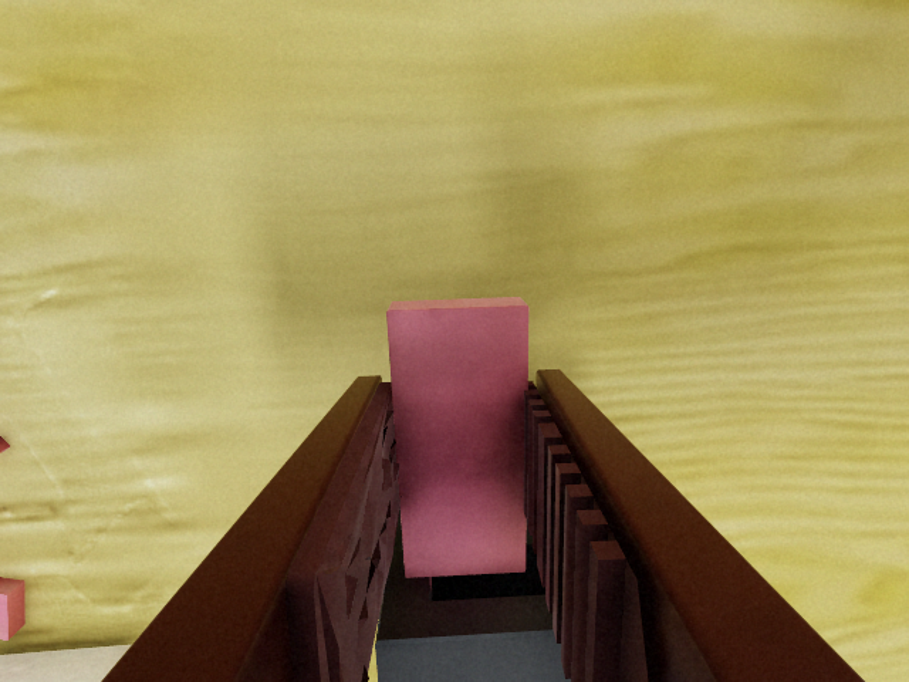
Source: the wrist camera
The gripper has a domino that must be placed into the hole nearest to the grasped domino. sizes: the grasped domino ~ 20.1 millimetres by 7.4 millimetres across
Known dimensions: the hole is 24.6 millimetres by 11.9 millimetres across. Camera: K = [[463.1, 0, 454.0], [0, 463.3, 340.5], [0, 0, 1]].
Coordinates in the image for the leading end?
(464,559)

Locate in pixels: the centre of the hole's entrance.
(502,569)

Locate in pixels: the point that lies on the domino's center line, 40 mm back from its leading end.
(457,337)

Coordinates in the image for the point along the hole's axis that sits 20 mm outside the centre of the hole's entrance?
(501,462)

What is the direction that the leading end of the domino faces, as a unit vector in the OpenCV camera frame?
[0.03, 0.96, 0.27]

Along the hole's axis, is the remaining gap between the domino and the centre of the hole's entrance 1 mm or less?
yes

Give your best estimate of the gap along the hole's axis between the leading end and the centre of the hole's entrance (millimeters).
0.6 mm

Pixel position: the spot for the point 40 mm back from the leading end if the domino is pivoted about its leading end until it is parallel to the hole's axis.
(458,335)

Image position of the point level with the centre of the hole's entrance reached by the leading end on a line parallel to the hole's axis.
(464,563)

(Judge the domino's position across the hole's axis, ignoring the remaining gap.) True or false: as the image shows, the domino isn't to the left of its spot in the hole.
False

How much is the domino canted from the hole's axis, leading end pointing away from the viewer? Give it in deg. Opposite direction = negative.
+2

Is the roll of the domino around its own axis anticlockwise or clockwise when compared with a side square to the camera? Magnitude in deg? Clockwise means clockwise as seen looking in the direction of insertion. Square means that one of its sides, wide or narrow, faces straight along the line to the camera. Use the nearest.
anticlockwise, 2°

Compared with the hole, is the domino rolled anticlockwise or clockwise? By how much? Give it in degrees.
clockwise, 1°

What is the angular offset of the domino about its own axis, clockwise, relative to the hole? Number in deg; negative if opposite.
+1

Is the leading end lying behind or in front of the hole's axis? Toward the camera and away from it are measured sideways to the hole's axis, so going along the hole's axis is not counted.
behind

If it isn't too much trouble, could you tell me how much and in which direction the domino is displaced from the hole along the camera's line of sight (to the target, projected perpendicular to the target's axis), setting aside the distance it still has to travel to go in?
1.5 mm away from the camera
